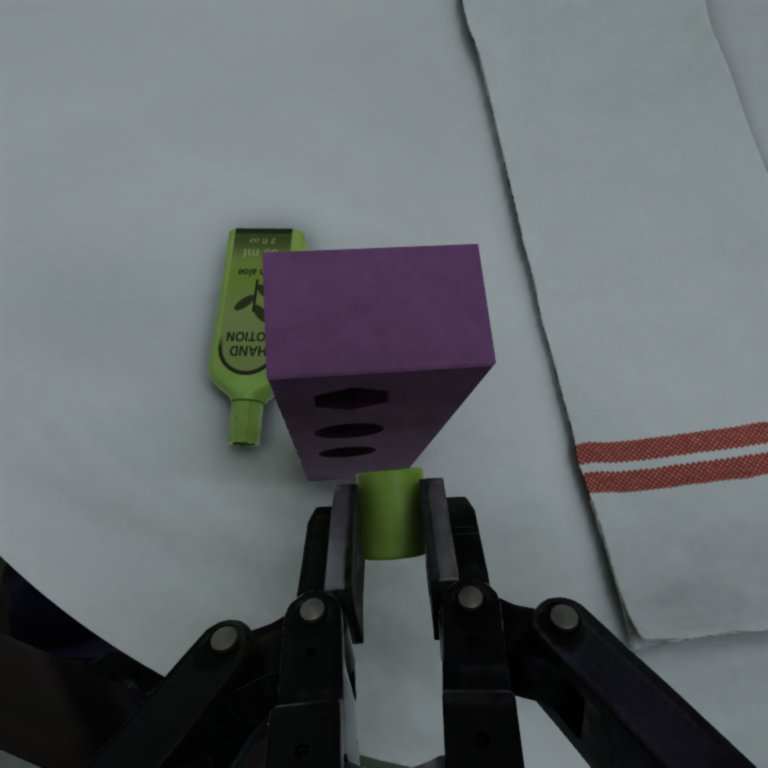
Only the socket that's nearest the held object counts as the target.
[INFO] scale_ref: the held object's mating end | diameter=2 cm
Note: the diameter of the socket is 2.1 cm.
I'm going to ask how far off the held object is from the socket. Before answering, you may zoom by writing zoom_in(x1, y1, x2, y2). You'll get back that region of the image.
zoom_in(220, 360, 450, 590)
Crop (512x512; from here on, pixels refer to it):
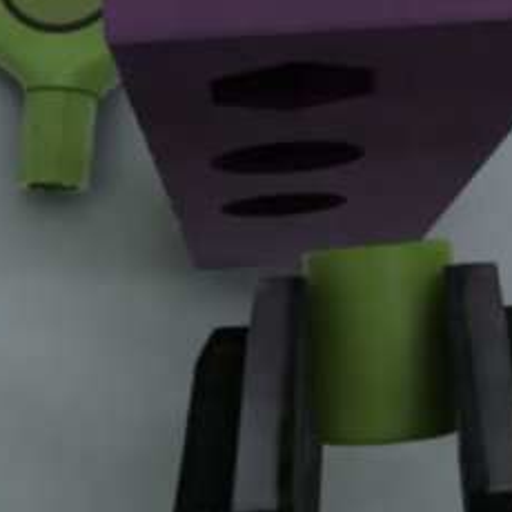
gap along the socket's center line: 13 mm
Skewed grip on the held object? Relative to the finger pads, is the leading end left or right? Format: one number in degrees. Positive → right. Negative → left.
-1.3
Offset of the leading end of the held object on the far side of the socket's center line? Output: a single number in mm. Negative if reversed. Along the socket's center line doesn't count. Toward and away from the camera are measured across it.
-2
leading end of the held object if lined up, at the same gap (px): [294, 255]
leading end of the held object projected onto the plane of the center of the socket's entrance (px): [368, 148]
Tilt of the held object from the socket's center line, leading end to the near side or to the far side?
near side
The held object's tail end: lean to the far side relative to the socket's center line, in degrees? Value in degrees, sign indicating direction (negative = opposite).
6.0
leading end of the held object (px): [376, 245]
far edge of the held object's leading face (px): [374, 247]
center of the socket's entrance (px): [287, 158]
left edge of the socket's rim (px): [210, 165]
